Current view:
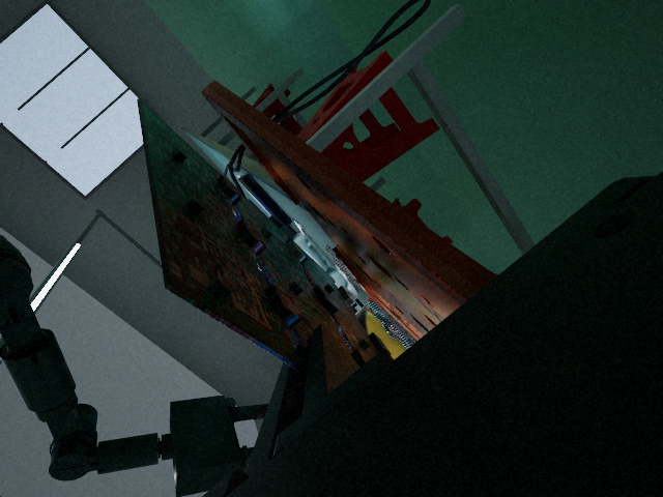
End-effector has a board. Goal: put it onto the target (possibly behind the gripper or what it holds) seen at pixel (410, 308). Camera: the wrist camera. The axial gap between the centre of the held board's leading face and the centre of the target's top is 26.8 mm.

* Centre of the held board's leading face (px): (315,290)
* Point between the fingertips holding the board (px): (326,363)
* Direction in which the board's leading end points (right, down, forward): [0.75, -0.66, -0.08]
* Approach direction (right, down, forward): [0.72, -0.69, 0.07]
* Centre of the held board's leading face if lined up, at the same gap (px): (369,348)
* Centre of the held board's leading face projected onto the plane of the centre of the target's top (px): (354,253)

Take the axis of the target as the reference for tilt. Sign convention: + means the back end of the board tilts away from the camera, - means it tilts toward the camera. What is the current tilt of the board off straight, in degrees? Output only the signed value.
+8

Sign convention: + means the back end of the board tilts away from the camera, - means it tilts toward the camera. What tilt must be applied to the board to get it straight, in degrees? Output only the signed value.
-8

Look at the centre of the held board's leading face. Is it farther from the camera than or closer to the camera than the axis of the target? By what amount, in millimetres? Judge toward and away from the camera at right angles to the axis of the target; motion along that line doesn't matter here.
Unclear from this view: somewhere between 5 mm closer and 11 mm farther. I'd look again from closer, or from another side.

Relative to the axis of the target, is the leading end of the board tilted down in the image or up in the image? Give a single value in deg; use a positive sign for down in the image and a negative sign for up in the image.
4

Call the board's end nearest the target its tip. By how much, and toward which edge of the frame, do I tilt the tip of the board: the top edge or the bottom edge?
4° toward the top edge

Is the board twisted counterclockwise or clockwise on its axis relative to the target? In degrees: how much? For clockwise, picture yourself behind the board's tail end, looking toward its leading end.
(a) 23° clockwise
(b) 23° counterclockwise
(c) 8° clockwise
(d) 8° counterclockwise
d

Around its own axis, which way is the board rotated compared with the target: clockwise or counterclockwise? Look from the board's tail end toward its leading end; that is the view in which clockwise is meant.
Counterclockwise

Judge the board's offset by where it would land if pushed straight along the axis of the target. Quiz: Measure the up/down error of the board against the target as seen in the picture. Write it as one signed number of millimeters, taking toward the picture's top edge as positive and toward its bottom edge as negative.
+38 mm

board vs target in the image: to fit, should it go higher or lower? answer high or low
low
